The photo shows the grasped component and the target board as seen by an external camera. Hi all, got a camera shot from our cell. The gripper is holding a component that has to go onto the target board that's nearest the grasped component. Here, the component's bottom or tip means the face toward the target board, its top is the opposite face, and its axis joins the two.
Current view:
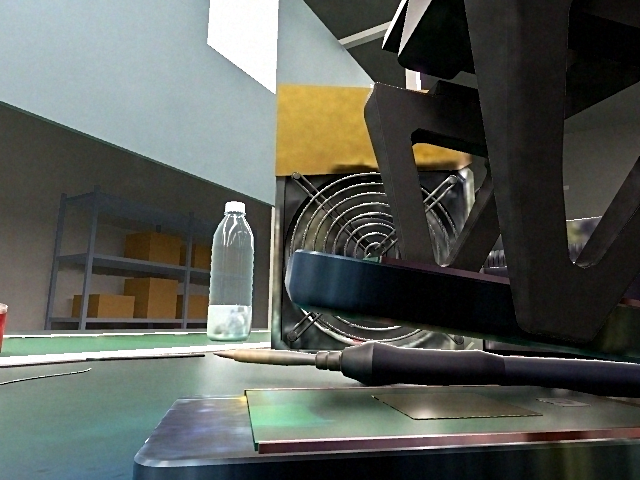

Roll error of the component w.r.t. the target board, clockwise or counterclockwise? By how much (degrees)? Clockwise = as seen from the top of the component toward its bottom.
5.3° clockwise
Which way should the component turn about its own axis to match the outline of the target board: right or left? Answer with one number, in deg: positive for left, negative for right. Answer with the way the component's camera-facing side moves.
-5.3
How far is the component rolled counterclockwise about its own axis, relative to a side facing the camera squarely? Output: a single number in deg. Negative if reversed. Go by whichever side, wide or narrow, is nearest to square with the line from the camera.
27.6
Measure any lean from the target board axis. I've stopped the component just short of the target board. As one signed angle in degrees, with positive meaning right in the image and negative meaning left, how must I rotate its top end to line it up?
-10.1°
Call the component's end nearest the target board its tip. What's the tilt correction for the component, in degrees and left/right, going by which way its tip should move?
10.1° right
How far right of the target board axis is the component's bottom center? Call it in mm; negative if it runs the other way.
12.0
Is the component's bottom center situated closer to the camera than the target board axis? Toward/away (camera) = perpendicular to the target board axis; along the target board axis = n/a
No
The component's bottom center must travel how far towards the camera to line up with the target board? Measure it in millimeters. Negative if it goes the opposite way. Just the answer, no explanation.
22.8
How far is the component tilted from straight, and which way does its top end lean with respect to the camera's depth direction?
2.8 degrees, top end toward the camera
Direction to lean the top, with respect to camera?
Away from the camera.
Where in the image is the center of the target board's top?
(440, 403)
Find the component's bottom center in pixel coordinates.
(489, 332)
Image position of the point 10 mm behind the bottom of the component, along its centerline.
(494, 295)
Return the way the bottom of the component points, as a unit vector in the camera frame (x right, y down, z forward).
[-0.16, 0.98, -0.08]
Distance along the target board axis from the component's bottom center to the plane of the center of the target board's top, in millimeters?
14.9 mm
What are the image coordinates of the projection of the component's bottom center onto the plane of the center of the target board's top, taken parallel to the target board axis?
(492, 391)
